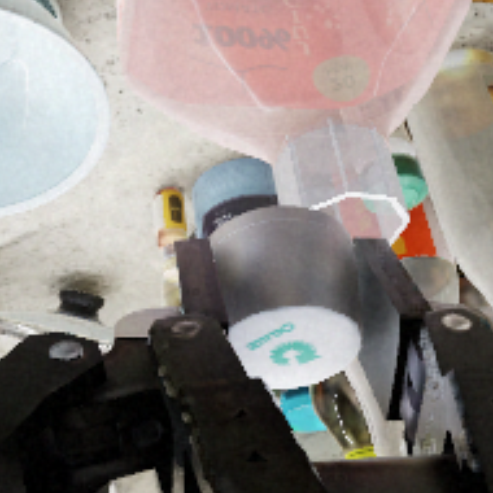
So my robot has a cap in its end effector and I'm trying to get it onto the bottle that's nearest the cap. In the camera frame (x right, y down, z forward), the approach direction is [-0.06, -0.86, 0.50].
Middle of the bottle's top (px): x=348, y=229
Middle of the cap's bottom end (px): x=276, y=258
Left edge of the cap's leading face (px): x=200, y=273
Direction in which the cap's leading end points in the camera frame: [-0.01, -0.79, 0.61]
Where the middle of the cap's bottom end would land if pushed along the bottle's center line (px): x=272, y=237
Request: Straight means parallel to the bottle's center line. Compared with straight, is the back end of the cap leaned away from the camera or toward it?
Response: Toward the camera
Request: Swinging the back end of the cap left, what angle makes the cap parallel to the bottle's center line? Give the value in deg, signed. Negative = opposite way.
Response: -1
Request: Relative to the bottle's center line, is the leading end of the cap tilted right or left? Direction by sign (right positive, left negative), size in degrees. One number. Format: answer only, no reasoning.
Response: 1
